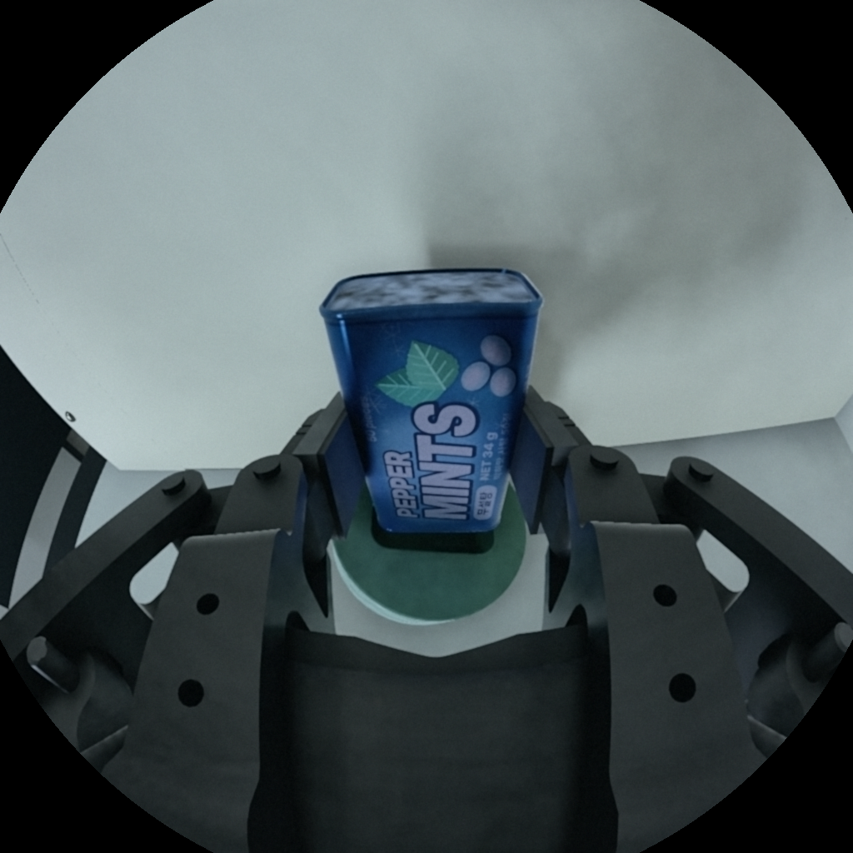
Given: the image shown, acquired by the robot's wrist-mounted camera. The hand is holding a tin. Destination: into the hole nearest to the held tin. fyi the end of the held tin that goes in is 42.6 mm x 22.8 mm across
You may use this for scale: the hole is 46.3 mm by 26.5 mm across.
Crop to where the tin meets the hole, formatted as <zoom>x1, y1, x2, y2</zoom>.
<zoom>230, 220, 710, 700</zoom>
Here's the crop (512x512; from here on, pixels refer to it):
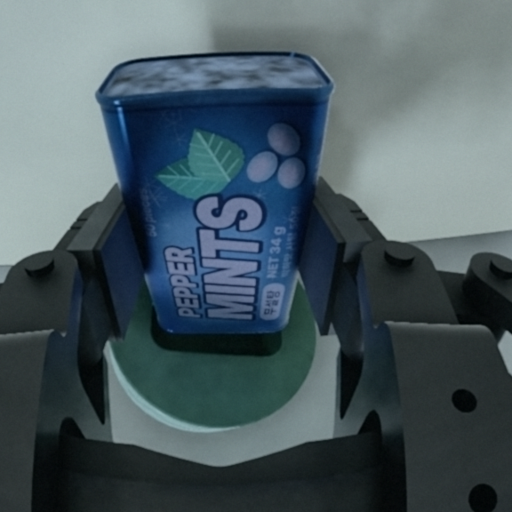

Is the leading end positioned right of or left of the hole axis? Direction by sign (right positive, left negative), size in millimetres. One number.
-0.3

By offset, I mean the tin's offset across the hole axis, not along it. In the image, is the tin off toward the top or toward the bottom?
Top

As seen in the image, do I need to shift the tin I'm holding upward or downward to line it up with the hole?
downward

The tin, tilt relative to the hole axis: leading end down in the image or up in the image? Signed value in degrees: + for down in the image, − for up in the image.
9

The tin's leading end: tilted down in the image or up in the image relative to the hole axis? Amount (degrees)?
9° down

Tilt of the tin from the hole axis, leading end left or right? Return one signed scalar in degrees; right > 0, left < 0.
14

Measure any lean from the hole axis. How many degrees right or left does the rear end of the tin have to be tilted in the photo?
14° right.

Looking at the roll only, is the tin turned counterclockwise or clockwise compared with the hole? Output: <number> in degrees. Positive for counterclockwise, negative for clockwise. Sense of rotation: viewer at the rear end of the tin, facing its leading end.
-1

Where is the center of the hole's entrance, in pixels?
(218, 317)

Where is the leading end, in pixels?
(222, 303)

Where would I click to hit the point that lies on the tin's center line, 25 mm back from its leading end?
(222, 255)

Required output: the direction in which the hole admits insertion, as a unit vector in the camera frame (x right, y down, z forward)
[-0.22, 0.59, 0.78]

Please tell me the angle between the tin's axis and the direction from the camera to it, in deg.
32

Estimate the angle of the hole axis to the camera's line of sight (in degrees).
25

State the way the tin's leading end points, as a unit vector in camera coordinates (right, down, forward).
[0.03, 0.72, 0.69]

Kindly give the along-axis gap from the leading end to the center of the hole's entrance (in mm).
6.8

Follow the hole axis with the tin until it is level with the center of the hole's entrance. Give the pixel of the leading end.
(217, 311)
